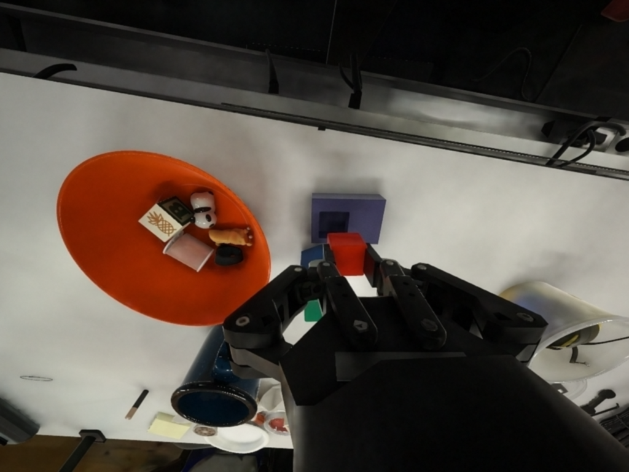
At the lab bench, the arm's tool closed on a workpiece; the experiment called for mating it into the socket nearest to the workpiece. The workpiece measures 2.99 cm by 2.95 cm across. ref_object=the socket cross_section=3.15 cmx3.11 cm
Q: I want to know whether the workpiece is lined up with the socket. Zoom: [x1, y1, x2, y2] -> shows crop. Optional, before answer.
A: [280, 200, 380, 300]
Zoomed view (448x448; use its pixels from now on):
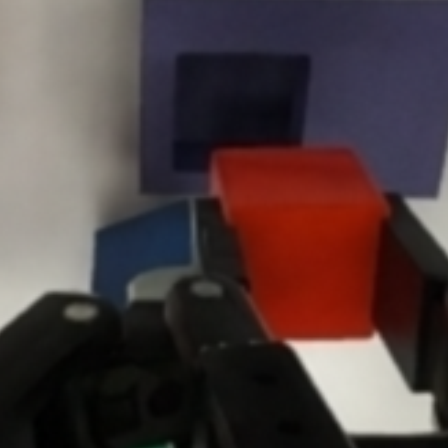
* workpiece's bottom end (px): x=278, y=209
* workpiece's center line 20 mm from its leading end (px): x=294, y=253
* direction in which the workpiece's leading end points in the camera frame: [-0.03, -0.38, 0.92]
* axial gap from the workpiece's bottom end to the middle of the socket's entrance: 27.3 mm
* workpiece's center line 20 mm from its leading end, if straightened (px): x=291, y=259
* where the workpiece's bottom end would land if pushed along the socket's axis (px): x=263, y=153
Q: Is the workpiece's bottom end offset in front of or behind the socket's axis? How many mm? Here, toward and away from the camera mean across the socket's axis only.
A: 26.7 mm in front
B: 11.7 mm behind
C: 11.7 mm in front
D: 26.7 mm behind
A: B
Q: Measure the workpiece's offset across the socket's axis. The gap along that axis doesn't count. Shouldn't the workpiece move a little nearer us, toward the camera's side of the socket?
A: Yes
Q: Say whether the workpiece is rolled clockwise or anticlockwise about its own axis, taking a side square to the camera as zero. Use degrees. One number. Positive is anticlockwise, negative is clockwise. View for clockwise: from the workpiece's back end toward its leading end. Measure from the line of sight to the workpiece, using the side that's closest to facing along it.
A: -21
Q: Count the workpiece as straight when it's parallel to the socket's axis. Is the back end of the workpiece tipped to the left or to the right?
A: right
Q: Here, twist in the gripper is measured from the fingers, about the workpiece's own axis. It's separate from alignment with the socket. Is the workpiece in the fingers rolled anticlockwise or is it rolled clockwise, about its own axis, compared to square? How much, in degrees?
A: 1° anticlockwise
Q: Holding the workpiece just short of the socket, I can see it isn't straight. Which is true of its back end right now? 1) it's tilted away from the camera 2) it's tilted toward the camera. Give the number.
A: 2
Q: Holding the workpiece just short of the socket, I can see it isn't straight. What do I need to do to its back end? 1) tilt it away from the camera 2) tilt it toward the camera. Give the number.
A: 1
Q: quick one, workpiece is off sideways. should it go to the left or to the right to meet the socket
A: to the left
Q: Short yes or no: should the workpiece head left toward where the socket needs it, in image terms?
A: Yes
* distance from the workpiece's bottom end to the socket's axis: 12.1 mm
